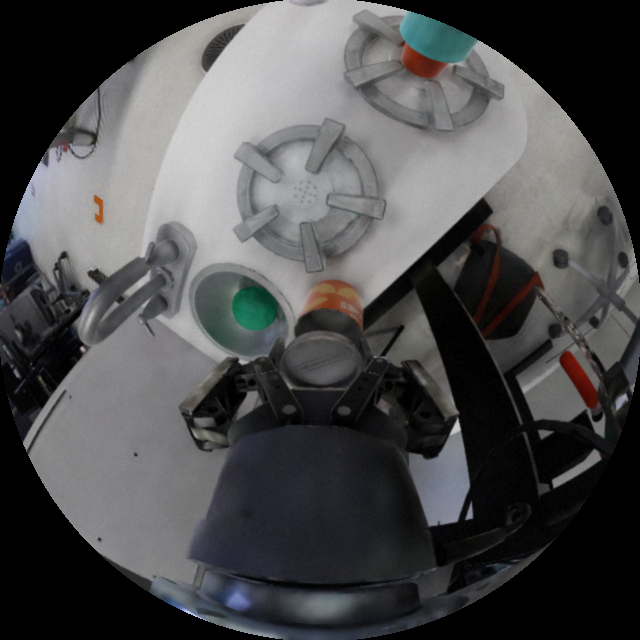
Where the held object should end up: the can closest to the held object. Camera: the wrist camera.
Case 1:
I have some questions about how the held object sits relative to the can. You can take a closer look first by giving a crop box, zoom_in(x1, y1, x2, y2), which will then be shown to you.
zoom_in(250, 240, 410, 400)
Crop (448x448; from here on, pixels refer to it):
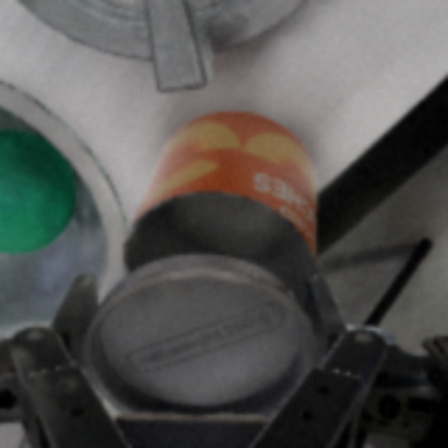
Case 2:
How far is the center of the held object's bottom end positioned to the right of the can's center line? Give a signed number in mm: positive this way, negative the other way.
-1.0
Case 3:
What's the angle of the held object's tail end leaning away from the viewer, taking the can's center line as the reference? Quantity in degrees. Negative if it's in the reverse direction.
-5
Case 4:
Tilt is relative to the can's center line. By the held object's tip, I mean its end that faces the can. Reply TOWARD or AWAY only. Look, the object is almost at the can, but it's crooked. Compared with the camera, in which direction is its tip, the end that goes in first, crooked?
AWAY
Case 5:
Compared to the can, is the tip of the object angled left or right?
Left.
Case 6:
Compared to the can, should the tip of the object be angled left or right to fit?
Right.
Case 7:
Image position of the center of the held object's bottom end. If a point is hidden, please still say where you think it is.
x=200, y=338
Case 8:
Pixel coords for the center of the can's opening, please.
x=218, y=271
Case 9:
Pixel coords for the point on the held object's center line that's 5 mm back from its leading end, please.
x=200, y=350
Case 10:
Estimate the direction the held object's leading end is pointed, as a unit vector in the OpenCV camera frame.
[0.01, -0.55, 0.84]
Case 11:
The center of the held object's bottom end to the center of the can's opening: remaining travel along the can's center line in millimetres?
33.6 mm
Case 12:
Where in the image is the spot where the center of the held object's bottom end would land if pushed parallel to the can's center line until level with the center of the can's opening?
x=216, y=263
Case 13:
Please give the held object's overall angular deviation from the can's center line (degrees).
10°
